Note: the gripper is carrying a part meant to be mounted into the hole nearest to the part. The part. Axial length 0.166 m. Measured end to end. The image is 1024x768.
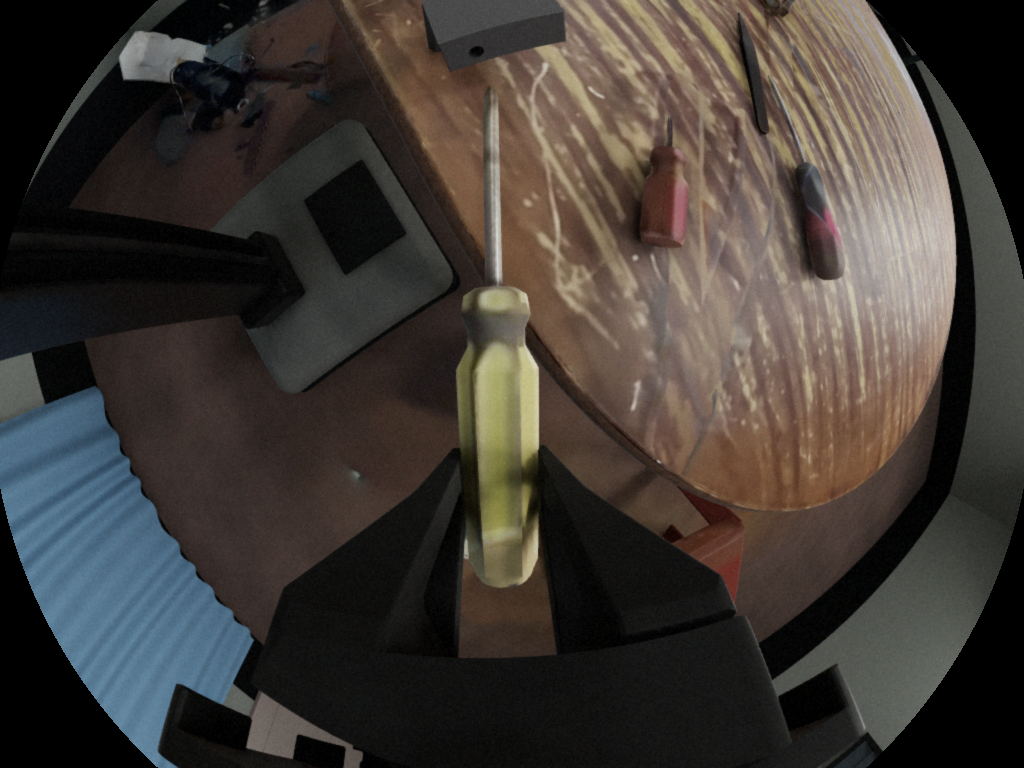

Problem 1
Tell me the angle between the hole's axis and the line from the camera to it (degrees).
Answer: 36 degrees
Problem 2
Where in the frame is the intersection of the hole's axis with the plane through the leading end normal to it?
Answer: (494, 89)
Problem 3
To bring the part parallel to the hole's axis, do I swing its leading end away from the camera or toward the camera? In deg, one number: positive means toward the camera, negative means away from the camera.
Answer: -8
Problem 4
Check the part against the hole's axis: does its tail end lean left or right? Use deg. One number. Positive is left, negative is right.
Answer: 17
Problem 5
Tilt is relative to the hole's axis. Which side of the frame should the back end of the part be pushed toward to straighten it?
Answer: Right
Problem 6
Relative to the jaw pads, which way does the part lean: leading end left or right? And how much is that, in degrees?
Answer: 0 degrees
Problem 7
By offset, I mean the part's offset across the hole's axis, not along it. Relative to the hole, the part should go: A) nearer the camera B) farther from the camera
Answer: B
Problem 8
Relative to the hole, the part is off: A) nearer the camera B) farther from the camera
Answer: A
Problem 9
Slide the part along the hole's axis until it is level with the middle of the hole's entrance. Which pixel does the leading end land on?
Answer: (472, 48)
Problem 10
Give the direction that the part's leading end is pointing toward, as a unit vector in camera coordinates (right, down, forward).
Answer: [-0.02, -0.99, -0.17]
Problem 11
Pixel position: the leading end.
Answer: (490, 86)
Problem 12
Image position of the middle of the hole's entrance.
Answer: (476, 51)
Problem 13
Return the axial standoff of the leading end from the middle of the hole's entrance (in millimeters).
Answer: 26 mm
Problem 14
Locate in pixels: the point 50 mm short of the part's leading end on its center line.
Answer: (491, 222)
